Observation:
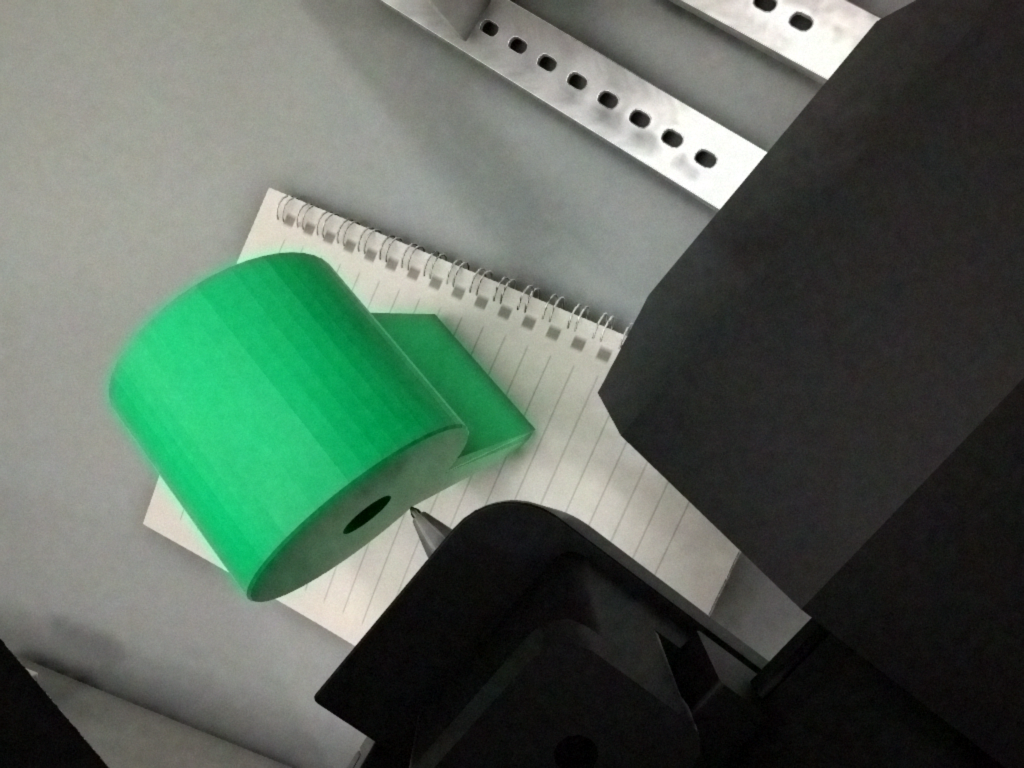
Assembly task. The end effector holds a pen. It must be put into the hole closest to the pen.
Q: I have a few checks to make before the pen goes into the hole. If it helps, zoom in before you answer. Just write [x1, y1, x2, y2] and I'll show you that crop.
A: [300, 390, 500, 590]
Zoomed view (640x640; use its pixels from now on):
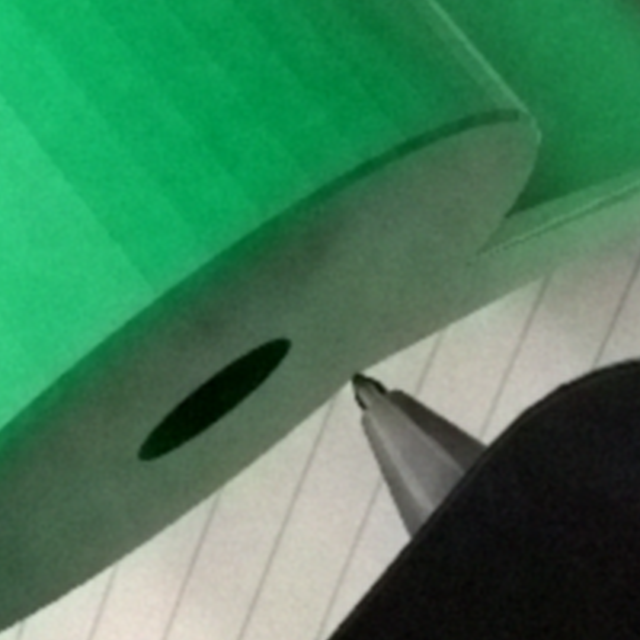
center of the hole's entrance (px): (215, 399)
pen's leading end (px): (355, 376)
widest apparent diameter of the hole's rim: 192 px
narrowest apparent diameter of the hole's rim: 38 px
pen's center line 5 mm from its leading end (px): (400, 429)
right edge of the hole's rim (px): (290, 339)
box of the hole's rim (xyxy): [137, 338, 291, 460]
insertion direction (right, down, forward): [-0.64, -0.73, 0.22]
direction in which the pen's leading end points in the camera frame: [-0.65, -0.62, 0.44]
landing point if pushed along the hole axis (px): (312, 322)
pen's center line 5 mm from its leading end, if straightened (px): (402, 435)
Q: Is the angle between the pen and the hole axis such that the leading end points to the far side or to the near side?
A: far side
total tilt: 15°
